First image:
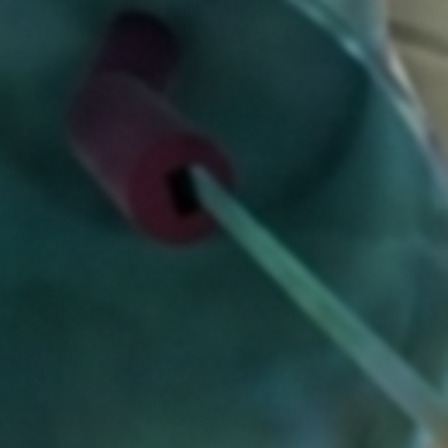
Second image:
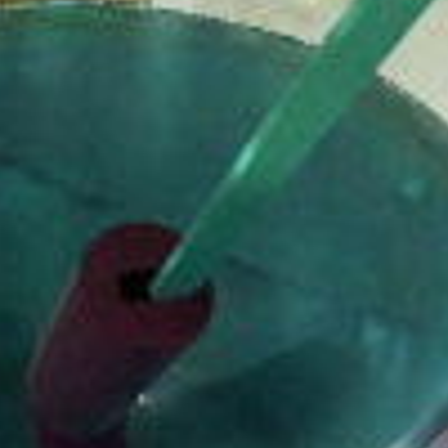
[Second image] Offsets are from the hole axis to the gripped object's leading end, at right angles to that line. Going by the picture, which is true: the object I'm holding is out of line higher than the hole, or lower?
lower

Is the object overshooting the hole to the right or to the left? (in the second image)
right

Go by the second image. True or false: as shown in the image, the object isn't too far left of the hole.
True

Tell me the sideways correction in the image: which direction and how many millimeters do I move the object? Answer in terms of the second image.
Left, 1.8 mm
